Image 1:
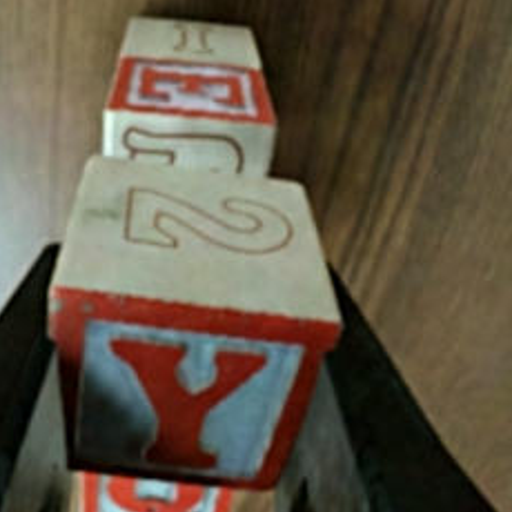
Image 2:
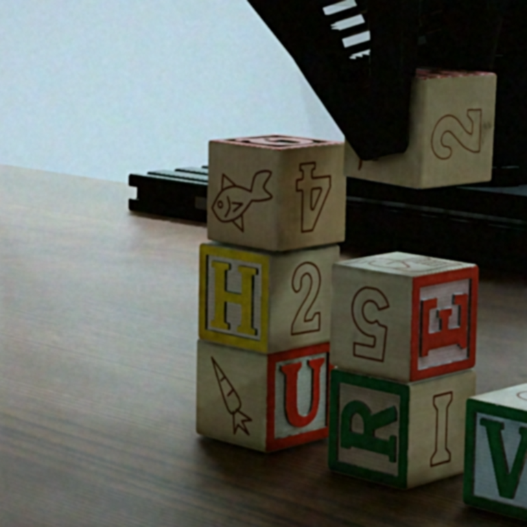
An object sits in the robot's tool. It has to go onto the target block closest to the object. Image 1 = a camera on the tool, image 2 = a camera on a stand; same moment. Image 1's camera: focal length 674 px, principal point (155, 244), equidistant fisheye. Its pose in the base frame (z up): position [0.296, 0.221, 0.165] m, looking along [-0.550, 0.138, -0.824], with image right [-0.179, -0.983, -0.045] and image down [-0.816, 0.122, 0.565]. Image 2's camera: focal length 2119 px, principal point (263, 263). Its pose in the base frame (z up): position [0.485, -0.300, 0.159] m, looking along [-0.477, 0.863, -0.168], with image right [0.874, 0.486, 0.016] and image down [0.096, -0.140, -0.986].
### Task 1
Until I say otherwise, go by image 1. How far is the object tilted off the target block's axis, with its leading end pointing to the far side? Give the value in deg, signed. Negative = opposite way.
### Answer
1
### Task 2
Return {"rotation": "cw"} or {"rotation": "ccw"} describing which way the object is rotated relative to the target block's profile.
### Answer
{"rotation": "cw"}
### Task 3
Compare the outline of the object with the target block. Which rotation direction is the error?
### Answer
Clockwise
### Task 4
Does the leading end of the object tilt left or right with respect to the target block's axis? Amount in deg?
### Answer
0 degrees
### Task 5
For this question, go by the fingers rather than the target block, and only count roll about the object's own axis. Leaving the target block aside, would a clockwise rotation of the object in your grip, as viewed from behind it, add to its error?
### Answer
Yes
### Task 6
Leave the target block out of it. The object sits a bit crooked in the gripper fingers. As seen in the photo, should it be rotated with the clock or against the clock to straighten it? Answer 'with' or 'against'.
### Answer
against
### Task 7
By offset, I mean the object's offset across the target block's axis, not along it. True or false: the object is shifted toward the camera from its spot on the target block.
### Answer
True
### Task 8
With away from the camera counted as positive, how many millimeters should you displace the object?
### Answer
3.2 mm
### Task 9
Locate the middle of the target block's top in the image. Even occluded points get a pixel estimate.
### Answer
(183, 193)
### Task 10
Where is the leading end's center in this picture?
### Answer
(181, 256)
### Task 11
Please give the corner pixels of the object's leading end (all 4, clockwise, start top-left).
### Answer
(88, 151), (306, 182), (259, 344), (73, 320)
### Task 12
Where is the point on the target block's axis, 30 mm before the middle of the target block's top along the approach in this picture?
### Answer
(180, 298)
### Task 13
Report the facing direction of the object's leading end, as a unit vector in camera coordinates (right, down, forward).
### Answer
[0.04, -0.55, 0.84]
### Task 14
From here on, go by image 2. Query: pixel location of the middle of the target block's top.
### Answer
(405, 263)
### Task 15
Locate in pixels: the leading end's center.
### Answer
(416, 178)
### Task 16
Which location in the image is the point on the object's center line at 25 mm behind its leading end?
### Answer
(420, 88)
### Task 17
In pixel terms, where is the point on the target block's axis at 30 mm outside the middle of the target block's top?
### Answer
(408, 156)
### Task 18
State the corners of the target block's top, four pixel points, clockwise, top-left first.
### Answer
(330, 262), (397, 250), (480, 264), (413, 276)
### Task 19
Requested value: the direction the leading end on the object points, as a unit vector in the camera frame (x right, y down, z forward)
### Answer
[-0.03, 0.98, 0.18]
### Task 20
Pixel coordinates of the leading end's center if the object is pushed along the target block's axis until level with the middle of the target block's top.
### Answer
(414, 264)
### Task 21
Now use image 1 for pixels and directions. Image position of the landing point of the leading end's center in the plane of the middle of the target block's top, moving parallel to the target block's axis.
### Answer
(183, 177)
